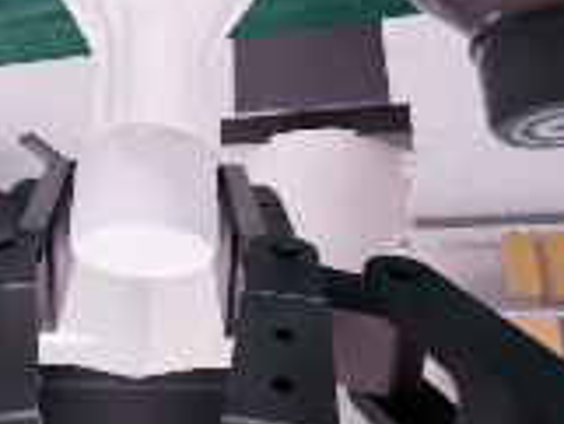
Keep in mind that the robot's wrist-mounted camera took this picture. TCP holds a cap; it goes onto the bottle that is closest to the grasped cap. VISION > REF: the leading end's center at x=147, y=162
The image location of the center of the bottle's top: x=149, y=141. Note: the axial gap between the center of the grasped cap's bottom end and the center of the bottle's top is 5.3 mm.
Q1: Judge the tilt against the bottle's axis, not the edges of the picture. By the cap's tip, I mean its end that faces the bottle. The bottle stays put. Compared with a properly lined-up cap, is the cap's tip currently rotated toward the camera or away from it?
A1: The tip is rotated 10° away from the camera.
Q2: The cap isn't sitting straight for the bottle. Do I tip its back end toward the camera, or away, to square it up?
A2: Away
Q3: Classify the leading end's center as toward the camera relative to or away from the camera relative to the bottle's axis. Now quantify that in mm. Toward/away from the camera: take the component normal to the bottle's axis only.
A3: Hard to tell from this view: somewhere between 3 mm toward and 7 mm away. A closer look or another angle would help.
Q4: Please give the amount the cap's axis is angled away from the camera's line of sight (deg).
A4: 61
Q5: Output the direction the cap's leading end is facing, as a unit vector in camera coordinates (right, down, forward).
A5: [0.02, -0.82, 0.57]
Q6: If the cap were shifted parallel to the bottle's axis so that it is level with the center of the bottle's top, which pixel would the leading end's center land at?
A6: x=148, y=140
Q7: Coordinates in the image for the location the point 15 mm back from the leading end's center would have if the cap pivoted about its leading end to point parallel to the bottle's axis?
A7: x=144, y=226
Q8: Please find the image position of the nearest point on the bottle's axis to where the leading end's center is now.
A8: x=148, y=162
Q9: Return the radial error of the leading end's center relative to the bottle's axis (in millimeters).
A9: 0
